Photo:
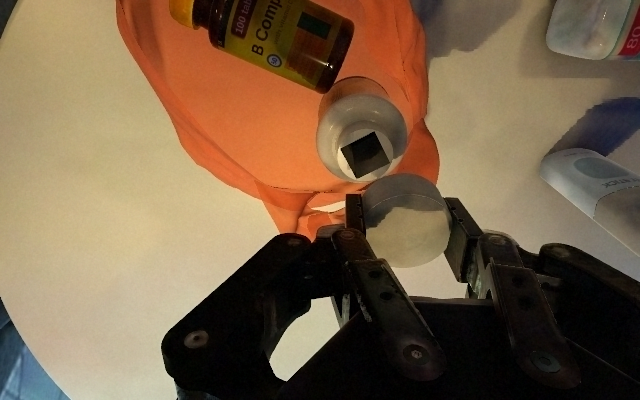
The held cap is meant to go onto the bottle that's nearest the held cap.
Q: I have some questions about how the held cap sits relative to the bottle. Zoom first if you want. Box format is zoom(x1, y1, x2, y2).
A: zoom(280, 80, 450, 250)
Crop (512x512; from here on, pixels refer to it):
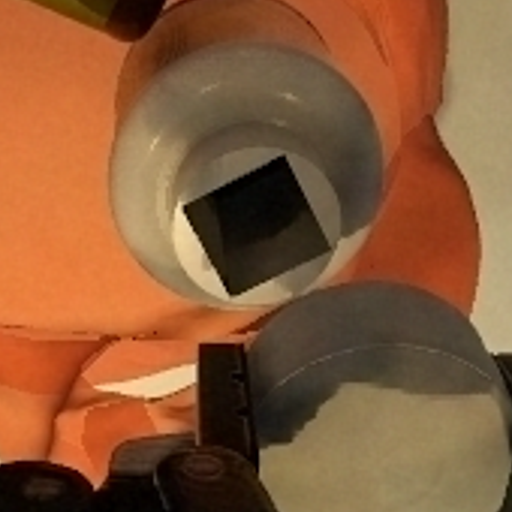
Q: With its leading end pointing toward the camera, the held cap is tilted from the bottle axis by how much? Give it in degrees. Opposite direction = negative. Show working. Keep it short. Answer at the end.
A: Leading end at (362, 388)
10 mm back along its center line: (370, 427)
If it were straight, that would be at (374, 422)
The difference has a component of 3.5 px away from the camera
At about 5.72 px/mm, that's 3.5 / 5.72 = 0.6 mm
Its back end leans asin(0.6 / 10) = 3° that way, so its leading end points toward the camera
Answer: 3
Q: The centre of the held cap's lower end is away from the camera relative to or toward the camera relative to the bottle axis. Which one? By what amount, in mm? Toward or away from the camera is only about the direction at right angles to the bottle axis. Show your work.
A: Leading end at (362, 388), bottle at (256, 229)
Gap along the axis ≈ 42.2 mm
Pushed straight on, it lands at (322, 278)
Its miss has a component of 67.1 px away from the camera
Scale that way ≈ 4.9 px/mm
Offset = 67.1 / 4.9 = 13.7 mm
Answer: Away, 13.7 mm
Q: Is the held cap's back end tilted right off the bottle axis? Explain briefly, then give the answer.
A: Leading end at (362, 388)
10 mm back along its center line: (370, 427)
If it were straight, that would be at (374, 422)
The difference has a component of 4.9 px left
At about 6.94 px/mm, that's 4.9 / 6.94 = 0.7 mm
Its back end leans asin(0.7 / 10) = 4° that way, so its leading end points right
Answer: No
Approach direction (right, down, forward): [0.02, -0.47, 0.88]
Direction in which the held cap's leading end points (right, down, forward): [0.06, -0.54, 0.84]
